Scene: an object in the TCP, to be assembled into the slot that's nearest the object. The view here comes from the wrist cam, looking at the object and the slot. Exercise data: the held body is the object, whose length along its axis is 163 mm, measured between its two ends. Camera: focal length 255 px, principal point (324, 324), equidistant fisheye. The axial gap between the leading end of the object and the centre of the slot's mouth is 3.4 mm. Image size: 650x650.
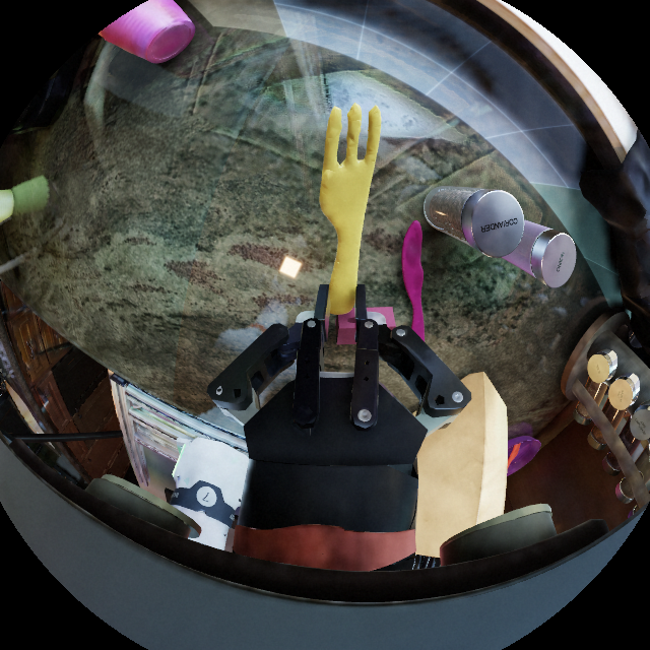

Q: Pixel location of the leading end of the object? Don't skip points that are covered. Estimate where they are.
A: (339, 313)
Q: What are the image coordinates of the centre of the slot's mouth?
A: (361, 319)
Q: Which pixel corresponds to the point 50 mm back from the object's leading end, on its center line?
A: (341, 278)
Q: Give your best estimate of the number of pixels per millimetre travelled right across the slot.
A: 1.2
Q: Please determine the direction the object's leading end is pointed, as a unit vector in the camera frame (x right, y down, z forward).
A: [0.01, 0.42, 0.91]
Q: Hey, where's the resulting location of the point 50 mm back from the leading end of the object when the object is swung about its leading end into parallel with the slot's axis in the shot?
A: (342, 277)
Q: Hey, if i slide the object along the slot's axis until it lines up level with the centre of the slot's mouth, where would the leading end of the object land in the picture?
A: (338, 315)
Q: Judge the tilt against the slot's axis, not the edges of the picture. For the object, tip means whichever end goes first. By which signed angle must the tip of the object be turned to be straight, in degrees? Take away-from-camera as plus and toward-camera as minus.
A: -2°
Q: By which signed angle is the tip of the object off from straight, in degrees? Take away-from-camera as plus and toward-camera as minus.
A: +2°
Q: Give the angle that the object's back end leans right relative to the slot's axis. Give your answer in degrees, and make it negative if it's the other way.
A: 0
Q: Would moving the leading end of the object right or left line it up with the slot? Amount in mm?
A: Right, 19.2 mm
